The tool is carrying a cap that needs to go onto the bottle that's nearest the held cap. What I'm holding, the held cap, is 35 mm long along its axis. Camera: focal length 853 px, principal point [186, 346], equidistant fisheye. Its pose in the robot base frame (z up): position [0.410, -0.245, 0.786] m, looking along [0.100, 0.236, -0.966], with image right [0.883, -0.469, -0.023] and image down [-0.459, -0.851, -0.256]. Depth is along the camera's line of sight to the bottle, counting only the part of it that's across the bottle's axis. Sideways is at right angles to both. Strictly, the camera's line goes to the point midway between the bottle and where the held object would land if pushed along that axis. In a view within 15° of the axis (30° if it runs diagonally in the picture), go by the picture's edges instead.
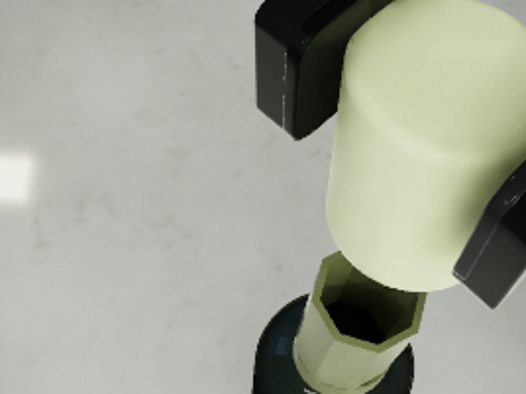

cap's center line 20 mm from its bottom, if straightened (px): [446, 152]

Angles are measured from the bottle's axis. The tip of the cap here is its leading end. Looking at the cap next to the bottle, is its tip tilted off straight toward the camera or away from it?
Its tip is tilted off toward the camera.

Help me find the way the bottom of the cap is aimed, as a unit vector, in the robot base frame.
[-0.01, -0.08, -1.00]

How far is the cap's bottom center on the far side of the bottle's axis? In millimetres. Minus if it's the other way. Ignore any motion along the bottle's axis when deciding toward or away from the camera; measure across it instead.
+3

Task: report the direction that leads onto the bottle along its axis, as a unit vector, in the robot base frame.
[0.00, 0.00, -1.00]
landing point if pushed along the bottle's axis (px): [375, 280]

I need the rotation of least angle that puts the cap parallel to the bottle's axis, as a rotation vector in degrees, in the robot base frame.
[5, -1, 0]
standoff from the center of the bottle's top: 28 mm

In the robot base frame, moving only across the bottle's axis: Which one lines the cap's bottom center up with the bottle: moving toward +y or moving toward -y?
-y

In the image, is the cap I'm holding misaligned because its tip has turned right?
Yes

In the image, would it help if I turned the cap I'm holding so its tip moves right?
No
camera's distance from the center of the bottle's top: 14.9 cm
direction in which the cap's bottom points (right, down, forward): [0.05, 0.33, 0.94]
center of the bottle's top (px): [370, 294]

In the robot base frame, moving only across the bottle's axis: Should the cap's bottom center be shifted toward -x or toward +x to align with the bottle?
-x
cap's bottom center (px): [411, 216]
